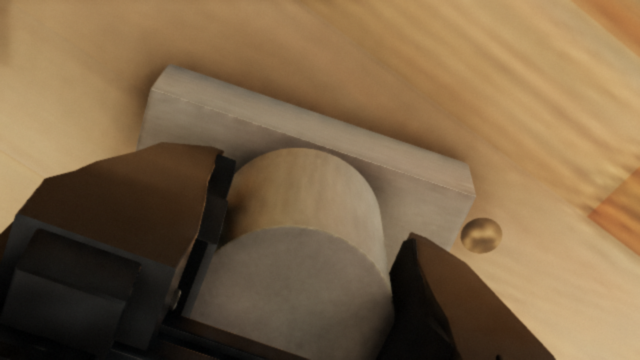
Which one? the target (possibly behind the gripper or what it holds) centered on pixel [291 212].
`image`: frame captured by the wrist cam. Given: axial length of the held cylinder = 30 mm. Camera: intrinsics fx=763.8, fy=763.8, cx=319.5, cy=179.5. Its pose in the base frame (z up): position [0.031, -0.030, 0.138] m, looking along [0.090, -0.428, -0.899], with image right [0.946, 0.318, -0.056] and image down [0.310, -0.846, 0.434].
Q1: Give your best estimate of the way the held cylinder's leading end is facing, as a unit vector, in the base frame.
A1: [-0.03, -0.06, -1.00]
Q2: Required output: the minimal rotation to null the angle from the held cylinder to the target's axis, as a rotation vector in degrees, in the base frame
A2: [4, -2, 0]
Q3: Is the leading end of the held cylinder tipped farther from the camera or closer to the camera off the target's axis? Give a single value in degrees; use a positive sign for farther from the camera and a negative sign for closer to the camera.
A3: 3
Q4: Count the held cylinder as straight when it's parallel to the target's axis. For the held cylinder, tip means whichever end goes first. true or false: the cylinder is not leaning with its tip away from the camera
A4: false
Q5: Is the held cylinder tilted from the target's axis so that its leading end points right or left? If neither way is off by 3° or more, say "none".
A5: none
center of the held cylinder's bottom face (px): [298, 224]
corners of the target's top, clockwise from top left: [149, 87], [478, 196], [417, 322], [114, 227]
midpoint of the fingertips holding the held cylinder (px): [298, 254]
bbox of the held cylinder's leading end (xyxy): [216, 147, 380, 295]
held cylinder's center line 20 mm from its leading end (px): [293, 281]
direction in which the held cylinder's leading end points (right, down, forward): [0.01, -0.39, 0.92]
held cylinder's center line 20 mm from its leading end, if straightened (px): [287, 287]
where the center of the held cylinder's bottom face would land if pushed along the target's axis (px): [300, 213]
